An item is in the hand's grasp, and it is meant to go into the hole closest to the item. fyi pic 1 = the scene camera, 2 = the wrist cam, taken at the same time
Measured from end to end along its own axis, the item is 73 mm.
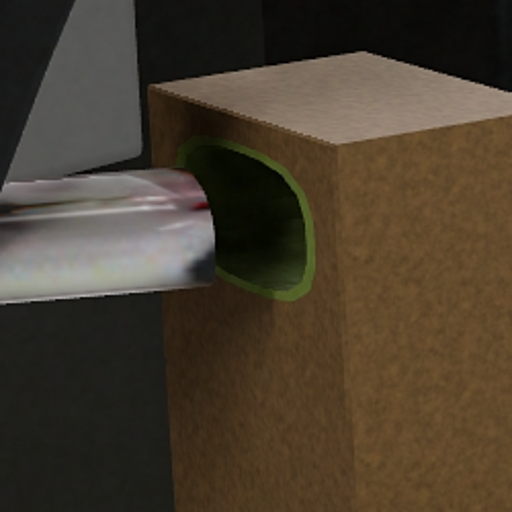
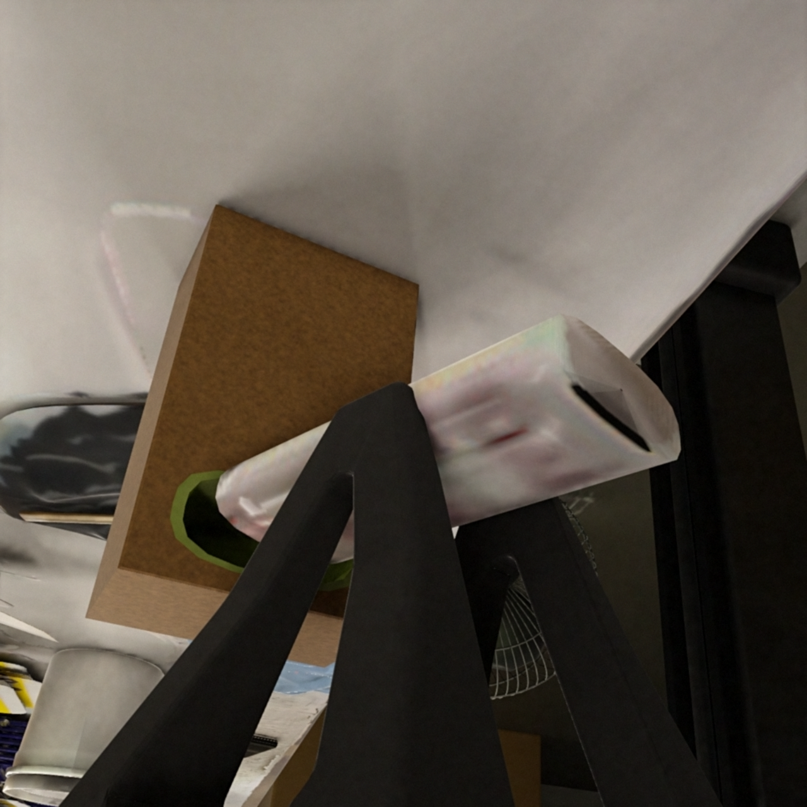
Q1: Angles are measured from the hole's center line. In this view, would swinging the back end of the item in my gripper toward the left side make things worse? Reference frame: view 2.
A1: No

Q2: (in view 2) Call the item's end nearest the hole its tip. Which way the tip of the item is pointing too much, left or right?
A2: It points too much to the left.

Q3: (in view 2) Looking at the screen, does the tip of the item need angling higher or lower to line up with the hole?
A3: Lower
